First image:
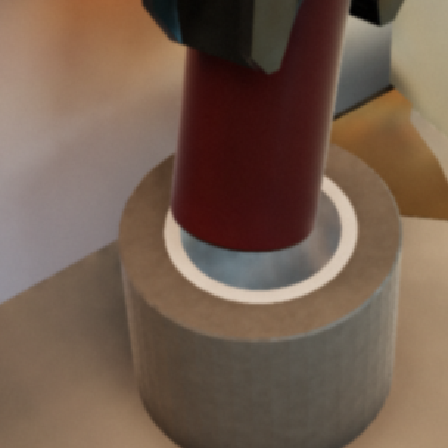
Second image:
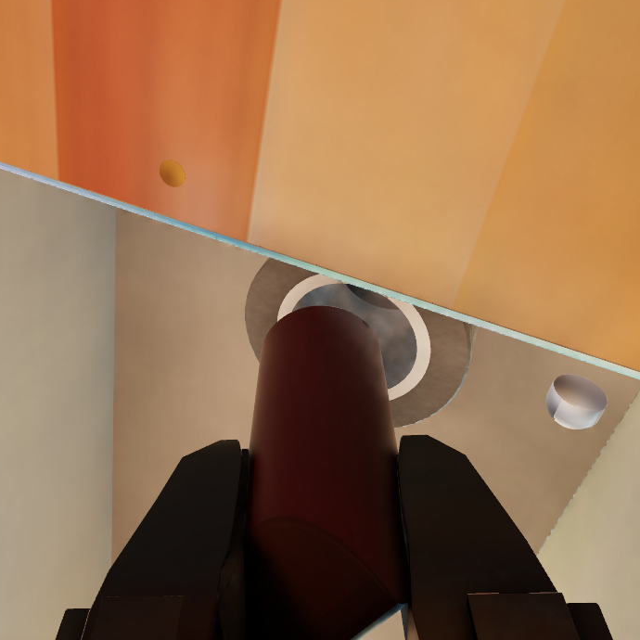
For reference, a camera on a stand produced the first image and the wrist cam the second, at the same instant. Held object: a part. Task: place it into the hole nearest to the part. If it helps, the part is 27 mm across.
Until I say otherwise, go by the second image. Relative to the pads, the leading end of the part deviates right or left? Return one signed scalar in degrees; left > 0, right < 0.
0.0

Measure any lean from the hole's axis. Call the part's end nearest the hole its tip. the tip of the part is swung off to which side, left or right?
left

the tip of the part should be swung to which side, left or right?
right

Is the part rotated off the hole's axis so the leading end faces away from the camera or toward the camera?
Away

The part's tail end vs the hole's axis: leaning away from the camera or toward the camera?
Toward

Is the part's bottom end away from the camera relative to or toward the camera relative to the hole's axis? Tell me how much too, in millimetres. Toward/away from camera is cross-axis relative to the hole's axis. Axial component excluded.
Away, 2 mm

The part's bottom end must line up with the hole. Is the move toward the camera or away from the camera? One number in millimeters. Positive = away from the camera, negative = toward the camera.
-2

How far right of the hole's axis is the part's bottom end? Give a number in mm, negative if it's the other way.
-4
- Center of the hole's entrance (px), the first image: x=261, y=228
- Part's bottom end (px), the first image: x=243, y=215
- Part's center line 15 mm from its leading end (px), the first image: x=252, y=143
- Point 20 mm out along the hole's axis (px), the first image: x=258, y=154
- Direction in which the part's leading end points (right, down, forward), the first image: [-0.16, 0.85, 0.50]
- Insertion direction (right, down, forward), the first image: [-0.05, 0.66, 0.75]
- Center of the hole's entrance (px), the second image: x=350, y=340
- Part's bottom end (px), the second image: x=320, y=357
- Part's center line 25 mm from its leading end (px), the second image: x=322, y=424
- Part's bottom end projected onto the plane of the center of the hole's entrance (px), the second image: x=330, y=337
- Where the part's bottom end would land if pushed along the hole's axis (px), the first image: x=244, y=243

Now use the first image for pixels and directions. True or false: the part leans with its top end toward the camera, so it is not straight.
False

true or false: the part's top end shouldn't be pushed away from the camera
true

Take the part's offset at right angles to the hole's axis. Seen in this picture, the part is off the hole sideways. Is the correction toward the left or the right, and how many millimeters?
Toward the right, 3 mm

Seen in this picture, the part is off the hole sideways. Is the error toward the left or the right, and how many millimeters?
Toward the left, 3 mm

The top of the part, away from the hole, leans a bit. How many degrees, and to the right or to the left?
8.2° to the right

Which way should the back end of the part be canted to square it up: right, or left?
It should be canted left.
